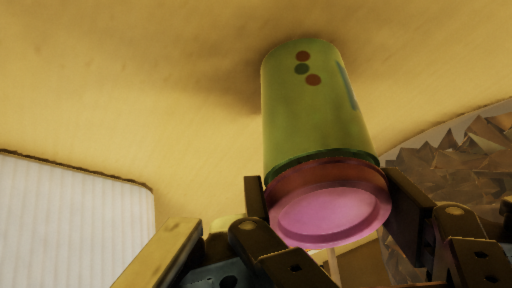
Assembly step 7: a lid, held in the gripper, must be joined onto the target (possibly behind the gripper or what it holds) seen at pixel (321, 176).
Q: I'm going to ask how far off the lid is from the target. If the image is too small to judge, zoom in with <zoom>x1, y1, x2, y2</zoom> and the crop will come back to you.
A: <zoom>210, 78, 420, 288</zoom>
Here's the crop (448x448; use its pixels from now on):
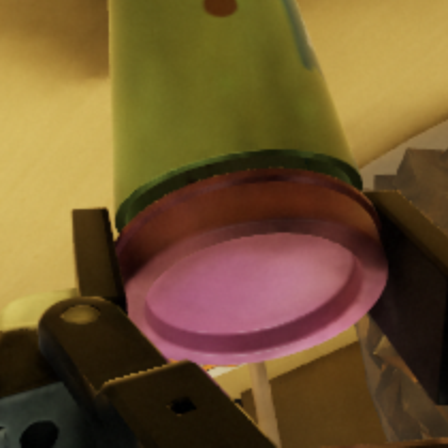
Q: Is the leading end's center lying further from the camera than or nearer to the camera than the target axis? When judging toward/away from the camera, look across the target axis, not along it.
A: Further
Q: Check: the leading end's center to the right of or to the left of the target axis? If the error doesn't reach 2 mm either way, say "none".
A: none
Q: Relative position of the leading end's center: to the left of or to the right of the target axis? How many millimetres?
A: Left, 0.6 mm
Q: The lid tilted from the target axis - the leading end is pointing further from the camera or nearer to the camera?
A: Further
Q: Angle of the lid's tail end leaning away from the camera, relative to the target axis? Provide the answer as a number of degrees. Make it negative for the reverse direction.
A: -12
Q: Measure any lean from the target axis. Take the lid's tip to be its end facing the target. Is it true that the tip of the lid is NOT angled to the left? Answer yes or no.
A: no
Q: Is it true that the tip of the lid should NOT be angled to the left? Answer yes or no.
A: yes
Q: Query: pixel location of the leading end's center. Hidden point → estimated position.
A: [242, 255]
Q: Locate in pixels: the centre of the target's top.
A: [237, 210]
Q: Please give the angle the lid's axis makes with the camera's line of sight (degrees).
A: 57 degrees
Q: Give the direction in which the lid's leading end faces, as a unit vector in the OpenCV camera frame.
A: [-0.09, -0.74, 0.67]
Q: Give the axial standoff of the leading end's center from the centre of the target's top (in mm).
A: 7.5 mm
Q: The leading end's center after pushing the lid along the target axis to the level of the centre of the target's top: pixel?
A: [235, 217]
